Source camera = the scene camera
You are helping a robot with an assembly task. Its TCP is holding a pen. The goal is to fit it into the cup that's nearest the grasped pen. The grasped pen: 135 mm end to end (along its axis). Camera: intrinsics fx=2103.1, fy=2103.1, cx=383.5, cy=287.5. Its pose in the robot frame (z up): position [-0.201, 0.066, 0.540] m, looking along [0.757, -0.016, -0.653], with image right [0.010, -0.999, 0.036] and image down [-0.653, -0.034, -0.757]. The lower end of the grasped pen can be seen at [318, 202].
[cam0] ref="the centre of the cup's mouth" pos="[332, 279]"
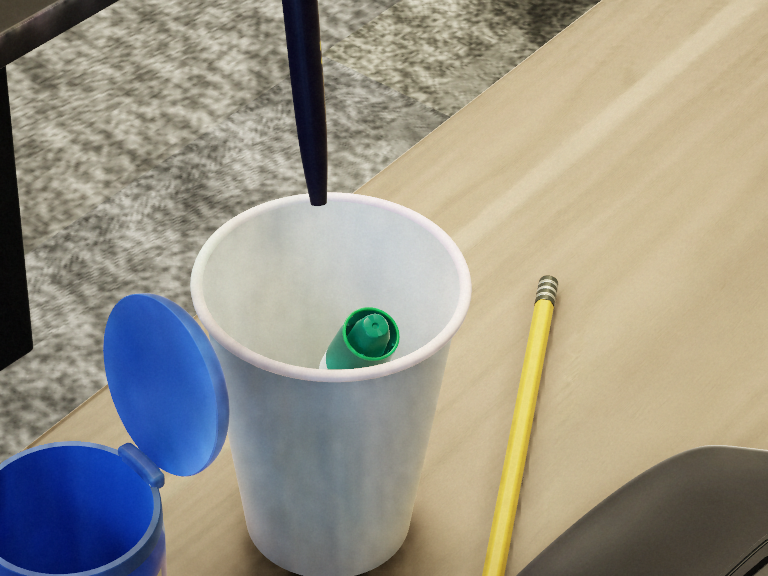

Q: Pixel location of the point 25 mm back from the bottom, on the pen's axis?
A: [311, 127]

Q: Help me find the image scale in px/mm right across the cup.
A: 3.2

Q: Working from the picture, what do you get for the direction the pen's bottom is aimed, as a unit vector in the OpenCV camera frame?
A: [0.07, 0.90, 0.43]

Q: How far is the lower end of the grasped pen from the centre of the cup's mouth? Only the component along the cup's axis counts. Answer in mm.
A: 27.7 mm

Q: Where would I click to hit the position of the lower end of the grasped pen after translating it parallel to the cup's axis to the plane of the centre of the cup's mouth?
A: [317, 271]

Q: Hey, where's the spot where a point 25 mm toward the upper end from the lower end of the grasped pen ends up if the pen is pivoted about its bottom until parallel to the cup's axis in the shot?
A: [320, 137]

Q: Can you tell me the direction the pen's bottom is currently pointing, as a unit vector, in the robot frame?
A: [-0.26, -0.11, -0.96]

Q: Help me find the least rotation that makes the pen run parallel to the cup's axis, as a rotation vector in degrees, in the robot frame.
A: [6, -15, 0]

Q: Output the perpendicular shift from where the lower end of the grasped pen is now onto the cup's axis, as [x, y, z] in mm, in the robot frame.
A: [-3.7, -4.8, 0.0]

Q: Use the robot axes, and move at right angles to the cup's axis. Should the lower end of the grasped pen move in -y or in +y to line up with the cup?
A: -y

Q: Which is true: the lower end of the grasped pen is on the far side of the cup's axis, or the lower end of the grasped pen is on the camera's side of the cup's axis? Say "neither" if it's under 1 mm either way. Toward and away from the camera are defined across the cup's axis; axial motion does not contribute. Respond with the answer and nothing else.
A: far side

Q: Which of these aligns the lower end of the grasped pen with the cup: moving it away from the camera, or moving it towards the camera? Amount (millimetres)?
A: towards, 3.8 mm

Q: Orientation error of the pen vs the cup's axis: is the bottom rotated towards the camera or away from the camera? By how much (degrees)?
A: towards, 15°

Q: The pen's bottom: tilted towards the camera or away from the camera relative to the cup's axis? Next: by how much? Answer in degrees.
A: towards, 15°

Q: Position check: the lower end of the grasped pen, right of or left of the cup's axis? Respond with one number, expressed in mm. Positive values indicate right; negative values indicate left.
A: -4.8

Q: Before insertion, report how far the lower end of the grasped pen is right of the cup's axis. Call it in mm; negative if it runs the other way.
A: -4.8

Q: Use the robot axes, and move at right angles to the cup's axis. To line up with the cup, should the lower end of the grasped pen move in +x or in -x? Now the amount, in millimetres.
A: -x, 3.7 mm
